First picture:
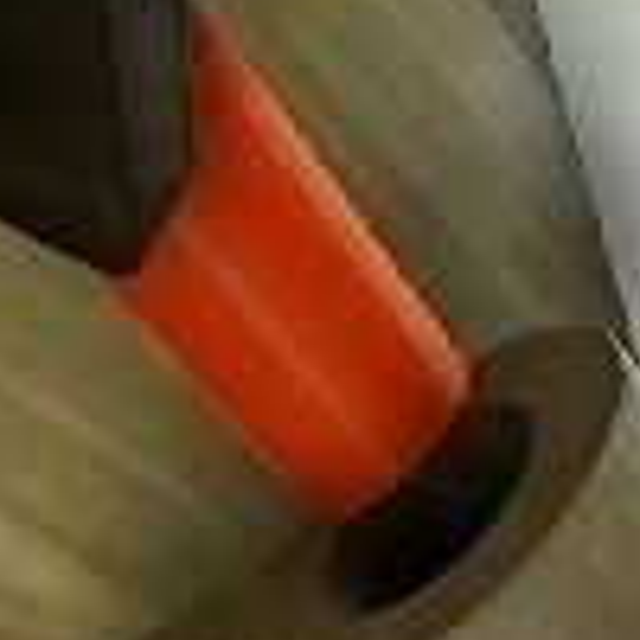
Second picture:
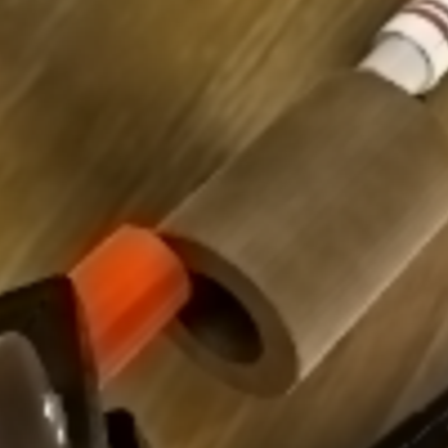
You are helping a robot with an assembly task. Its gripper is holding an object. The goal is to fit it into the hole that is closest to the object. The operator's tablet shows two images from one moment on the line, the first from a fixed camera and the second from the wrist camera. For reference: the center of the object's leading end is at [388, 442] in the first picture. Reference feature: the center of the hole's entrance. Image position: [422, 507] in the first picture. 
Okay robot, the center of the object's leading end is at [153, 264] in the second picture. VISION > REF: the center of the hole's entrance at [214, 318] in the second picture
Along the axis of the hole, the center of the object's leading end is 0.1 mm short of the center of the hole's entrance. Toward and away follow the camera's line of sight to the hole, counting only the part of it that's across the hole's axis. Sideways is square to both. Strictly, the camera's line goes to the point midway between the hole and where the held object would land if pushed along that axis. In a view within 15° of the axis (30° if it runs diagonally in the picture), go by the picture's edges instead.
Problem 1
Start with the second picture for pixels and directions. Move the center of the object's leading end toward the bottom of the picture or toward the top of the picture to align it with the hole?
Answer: Down
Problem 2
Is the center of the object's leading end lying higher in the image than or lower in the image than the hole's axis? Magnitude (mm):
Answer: Higher, 11.4 mm
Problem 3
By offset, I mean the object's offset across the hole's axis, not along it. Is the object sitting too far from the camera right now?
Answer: Yes
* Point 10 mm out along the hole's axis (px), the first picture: [307, 371]
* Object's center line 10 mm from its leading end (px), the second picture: [106, 308]
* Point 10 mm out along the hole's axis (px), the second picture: [169, 363]
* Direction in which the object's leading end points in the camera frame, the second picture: [0.64, -0.64, 0.42]
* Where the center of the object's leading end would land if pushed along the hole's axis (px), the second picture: [154, 264]
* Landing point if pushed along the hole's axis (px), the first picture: [390, 443]
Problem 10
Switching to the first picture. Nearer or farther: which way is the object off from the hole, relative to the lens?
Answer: Farther
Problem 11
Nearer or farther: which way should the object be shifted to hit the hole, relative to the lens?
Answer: Nearer
